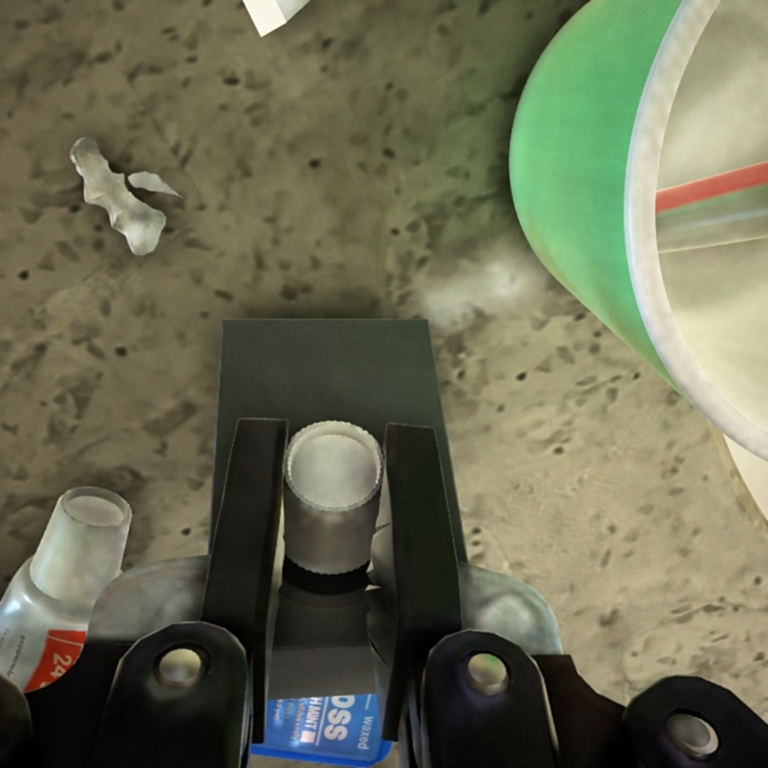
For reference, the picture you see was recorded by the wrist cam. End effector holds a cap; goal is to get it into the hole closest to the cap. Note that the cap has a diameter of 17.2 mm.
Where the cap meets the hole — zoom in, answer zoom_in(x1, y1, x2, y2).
zoom_in(190, 400, 440, 650)
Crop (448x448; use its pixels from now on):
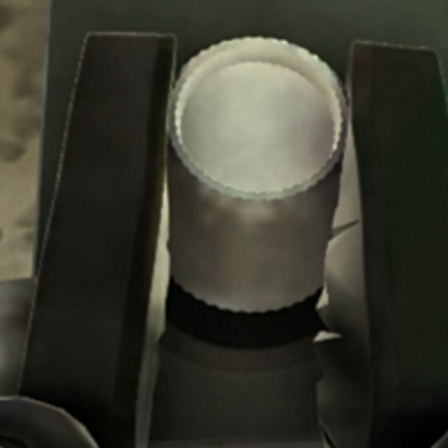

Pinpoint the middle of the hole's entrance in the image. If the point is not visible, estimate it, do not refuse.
(248, 241)

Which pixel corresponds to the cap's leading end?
(251, 220)

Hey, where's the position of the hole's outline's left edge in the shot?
(131, 234)

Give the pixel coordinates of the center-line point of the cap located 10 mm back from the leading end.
(256, 164)

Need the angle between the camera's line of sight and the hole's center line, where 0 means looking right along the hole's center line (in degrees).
29

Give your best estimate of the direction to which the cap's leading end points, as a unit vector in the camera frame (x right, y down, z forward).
[-0.09, 0.59, 0.80]

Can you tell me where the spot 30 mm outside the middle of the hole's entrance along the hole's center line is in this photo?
(263, 35)

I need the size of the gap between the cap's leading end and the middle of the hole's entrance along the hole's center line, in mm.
3.1

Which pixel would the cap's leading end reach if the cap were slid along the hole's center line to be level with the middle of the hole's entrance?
(250, 238)

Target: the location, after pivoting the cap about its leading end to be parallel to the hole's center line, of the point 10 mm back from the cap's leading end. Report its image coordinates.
(255, 158)

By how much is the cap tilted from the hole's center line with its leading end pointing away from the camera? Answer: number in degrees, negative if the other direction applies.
3

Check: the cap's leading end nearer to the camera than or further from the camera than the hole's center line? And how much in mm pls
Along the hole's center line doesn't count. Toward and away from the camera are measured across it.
0.3 mm further
